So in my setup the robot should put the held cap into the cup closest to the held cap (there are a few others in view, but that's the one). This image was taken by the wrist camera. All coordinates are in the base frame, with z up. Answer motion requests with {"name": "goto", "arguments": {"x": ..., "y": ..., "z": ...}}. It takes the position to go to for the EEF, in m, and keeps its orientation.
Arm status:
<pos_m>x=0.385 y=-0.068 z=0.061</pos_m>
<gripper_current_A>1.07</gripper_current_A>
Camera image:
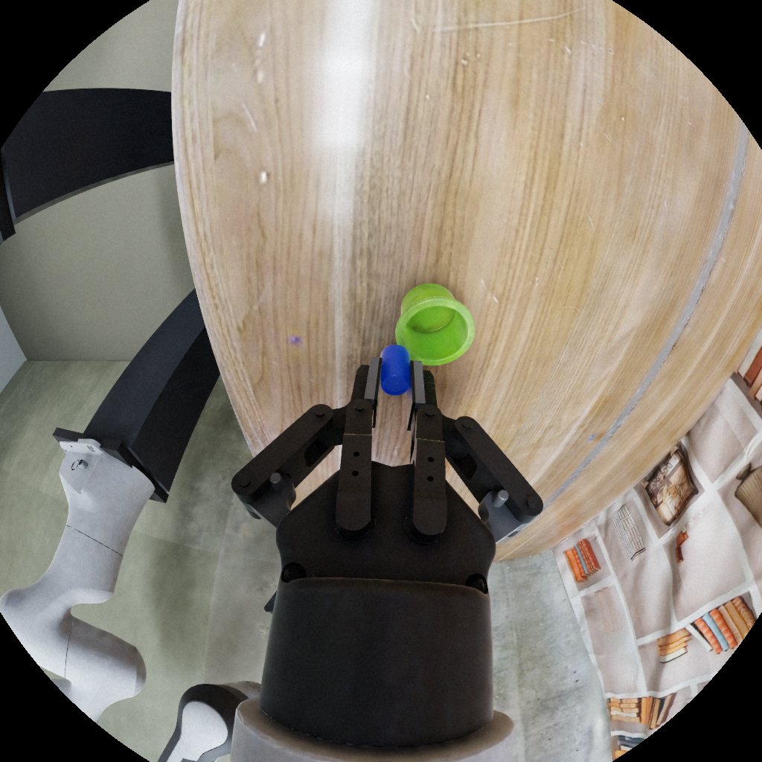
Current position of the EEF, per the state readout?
x=0.385 y=-0.068 z=0.061
